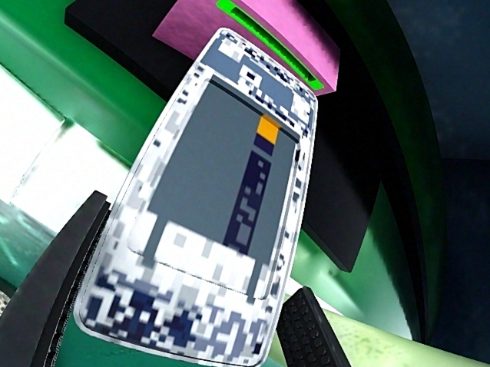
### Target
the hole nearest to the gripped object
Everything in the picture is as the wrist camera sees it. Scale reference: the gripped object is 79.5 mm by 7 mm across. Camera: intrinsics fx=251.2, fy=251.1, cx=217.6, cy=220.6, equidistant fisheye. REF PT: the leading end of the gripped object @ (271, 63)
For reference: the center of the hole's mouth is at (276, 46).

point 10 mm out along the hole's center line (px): (273, 55)
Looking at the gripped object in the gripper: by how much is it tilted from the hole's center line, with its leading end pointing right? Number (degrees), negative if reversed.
0
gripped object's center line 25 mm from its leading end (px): (264, 84)
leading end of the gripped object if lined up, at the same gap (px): (270, 65)
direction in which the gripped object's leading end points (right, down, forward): [0.30, -0.90, 0.32]
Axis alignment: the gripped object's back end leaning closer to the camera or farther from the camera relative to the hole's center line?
closer
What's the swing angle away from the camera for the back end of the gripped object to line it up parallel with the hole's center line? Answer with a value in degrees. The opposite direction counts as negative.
14
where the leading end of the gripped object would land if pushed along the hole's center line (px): (277, 44)
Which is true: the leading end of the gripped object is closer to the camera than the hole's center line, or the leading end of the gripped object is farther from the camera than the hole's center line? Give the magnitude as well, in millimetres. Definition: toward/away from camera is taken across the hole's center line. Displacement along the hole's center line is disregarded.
2 mm closer
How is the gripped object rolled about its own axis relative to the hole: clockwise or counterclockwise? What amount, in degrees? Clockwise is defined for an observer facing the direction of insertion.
10 deg counterclockwise
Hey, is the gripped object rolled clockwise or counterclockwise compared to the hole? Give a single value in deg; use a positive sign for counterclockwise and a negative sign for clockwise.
10
